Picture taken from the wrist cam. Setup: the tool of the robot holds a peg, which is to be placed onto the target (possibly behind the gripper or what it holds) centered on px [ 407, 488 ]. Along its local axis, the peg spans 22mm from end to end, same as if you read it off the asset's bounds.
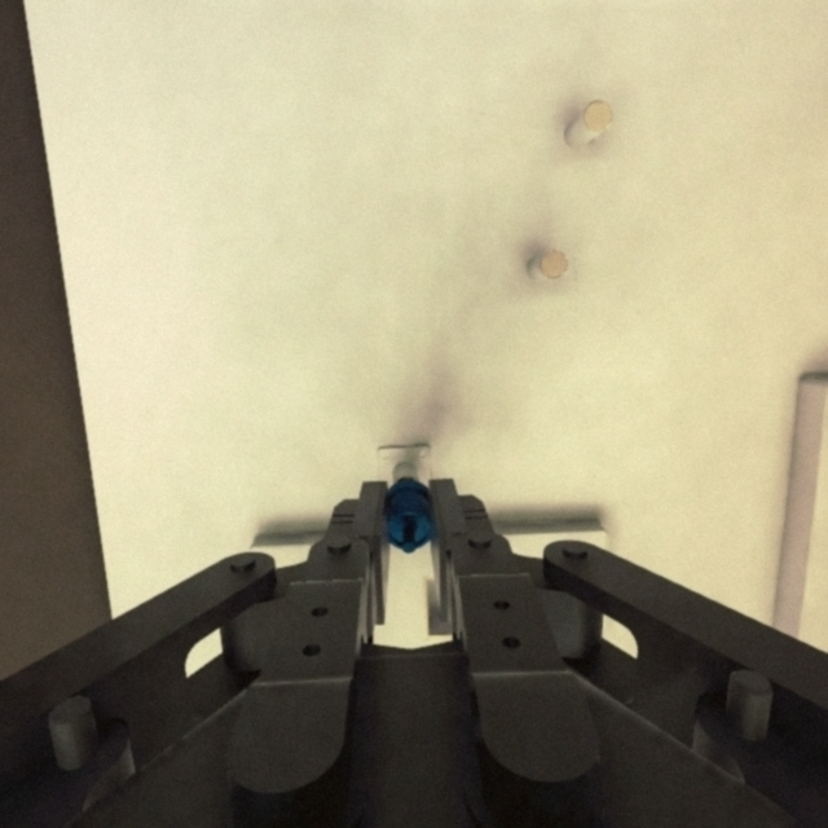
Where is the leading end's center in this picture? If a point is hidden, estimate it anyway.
(408, 498)

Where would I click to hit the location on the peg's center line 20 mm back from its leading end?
(409, 543)

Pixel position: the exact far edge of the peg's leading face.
(411, 517)

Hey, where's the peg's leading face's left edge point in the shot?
(385, 500)

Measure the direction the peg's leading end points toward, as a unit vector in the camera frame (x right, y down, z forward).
[-0.02, -0.46, 0.89]

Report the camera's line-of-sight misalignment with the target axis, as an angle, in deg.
19 deg

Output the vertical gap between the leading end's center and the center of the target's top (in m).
0.0031 m

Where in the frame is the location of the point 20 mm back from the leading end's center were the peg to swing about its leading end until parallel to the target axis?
(411, 524)

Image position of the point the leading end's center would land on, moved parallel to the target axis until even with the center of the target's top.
(408, 495)

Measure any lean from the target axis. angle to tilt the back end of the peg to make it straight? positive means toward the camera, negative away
+16°

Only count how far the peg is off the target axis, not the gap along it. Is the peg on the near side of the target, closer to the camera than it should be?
No

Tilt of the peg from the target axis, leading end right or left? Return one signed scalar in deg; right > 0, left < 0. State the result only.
+3

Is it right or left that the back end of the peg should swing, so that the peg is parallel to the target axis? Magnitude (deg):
right, 3 deg

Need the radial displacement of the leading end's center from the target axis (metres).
0.0020 m
